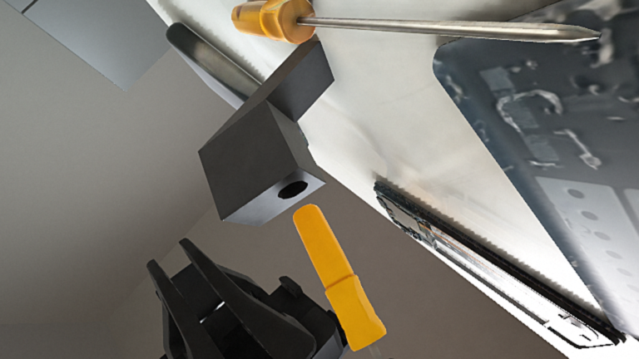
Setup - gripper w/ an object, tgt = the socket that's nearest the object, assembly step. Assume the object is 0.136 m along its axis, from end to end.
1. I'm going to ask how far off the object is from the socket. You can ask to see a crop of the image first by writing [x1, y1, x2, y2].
[220, 180, 380, 340]
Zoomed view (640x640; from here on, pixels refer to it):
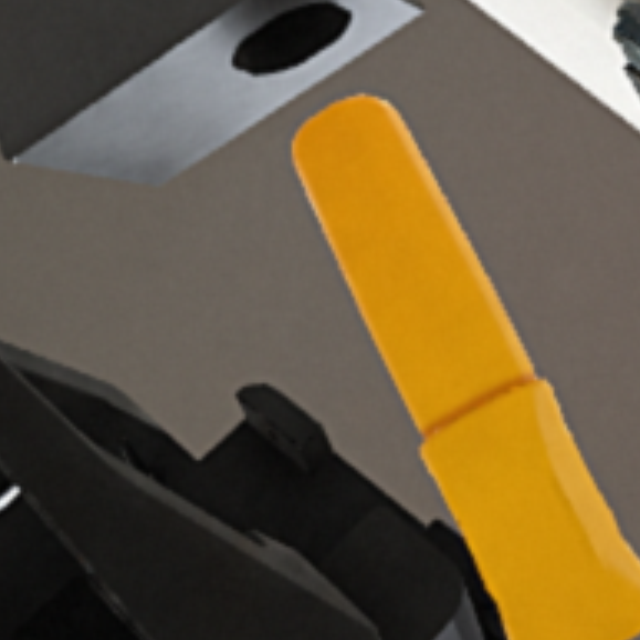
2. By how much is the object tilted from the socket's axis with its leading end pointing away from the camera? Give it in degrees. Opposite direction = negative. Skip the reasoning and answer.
-0.5
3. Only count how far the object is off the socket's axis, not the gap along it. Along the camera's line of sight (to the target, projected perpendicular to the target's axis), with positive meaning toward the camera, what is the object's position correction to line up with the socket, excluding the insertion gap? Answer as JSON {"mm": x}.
{"mm": 5}
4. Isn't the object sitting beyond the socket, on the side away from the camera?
Yes
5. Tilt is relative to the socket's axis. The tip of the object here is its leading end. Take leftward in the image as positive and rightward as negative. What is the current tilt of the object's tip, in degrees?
1.5°
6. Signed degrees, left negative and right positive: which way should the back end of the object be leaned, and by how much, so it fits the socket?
-1.5°
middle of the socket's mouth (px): (292, 39)
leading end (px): (335, 117)
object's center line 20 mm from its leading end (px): (427, 301)
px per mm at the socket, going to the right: 10.3
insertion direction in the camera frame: [-0.42, -0.81, 0.41]
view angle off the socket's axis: 65.3 degrees
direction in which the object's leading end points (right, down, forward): [-0.44, -0.80, 0.40]
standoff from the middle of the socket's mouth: 7 mm
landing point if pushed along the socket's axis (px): (306, 54)
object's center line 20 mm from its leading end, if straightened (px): (422, 303)
